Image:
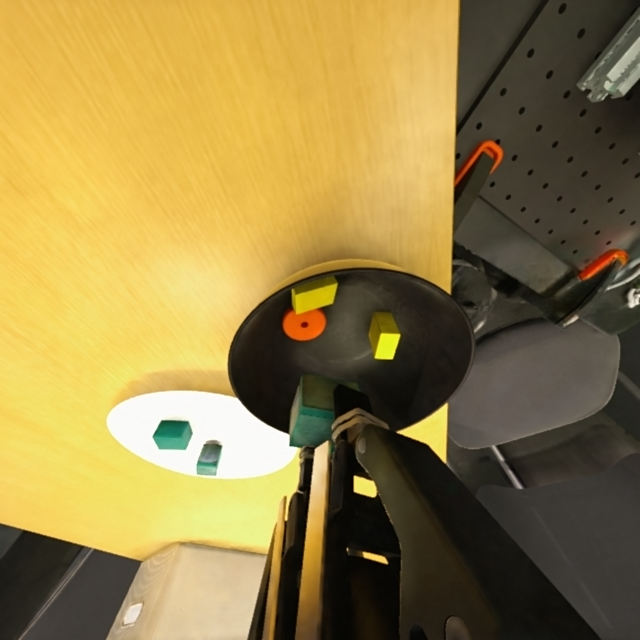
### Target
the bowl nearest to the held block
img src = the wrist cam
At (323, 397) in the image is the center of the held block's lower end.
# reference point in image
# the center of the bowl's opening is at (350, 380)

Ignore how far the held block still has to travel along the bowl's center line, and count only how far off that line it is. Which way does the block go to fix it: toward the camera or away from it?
Toward the camera, 3.4 mm.
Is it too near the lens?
No
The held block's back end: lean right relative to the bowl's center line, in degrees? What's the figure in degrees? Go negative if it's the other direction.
2
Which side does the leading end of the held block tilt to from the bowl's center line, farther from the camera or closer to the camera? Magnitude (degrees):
farther, 7°
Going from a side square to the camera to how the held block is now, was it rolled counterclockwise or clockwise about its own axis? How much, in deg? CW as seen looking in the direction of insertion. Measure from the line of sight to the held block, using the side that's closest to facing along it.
clockwise, 20°
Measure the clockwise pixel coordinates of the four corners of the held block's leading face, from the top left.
(302, 372), (358, 382), (340, 419), (290, 411)
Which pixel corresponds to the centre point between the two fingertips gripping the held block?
(334, 412)
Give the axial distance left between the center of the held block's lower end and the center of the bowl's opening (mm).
9.2 mm
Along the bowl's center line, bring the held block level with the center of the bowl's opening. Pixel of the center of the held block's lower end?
(322, 386)
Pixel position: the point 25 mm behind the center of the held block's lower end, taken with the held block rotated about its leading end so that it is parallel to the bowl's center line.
(325, 432)
